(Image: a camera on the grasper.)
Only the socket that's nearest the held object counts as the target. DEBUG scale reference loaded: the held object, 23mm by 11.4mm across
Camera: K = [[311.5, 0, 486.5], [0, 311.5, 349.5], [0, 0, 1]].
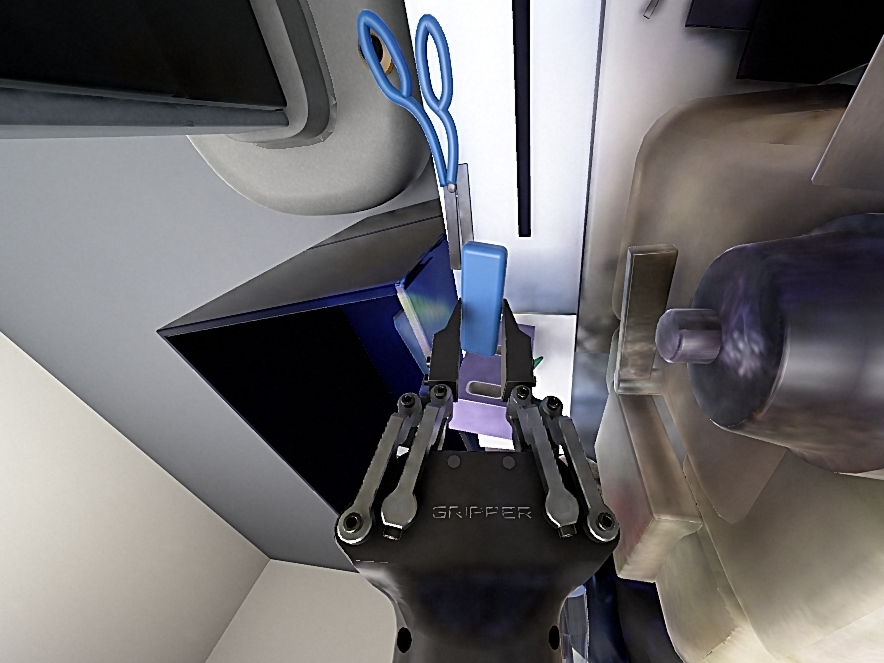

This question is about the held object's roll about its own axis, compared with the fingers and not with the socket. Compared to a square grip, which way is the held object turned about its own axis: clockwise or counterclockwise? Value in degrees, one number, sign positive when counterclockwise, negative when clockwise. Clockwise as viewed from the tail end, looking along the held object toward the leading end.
-13
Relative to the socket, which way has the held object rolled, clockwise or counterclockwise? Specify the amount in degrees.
Clockwise, 2°
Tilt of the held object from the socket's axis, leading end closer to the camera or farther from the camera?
Farther
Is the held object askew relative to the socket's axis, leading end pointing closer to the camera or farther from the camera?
Farther
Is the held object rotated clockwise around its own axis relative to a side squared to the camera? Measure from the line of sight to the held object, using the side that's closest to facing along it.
Yes
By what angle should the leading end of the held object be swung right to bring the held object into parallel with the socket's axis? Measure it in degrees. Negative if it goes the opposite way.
-1
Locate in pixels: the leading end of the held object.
(479, 351)
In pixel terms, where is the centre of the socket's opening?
(485, 389)
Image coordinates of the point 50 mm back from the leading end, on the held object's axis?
(483, 278)
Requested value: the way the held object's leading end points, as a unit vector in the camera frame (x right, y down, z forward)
[-0.06, 0.78, 0.63]
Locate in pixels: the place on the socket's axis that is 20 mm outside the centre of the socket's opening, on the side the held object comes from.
(488, 367)
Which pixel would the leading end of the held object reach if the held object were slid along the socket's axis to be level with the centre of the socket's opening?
(476, 388)
